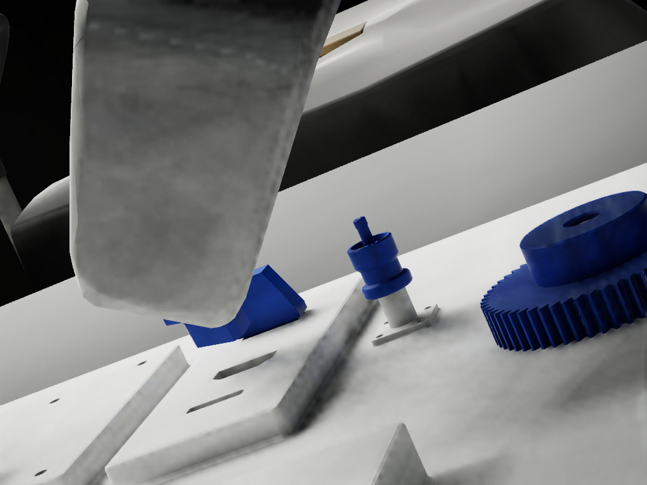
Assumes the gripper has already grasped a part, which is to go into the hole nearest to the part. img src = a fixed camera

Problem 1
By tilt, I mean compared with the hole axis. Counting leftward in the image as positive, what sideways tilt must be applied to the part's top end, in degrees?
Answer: -4°
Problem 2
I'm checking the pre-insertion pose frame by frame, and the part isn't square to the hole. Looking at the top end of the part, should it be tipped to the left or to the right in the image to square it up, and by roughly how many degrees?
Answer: To the right, about 4°
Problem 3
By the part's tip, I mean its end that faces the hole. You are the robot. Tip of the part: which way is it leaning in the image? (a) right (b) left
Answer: a
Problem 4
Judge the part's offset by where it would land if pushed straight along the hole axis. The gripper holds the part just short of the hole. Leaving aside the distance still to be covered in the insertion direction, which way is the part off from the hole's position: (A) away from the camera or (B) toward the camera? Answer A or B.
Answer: A
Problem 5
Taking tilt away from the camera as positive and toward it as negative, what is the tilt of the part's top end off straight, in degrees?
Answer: -15°
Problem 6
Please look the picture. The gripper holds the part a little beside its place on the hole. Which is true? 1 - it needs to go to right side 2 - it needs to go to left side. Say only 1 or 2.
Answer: 1
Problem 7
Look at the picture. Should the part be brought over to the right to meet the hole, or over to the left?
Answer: right
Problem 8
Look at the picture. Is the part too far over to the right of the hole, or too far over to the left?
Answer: left
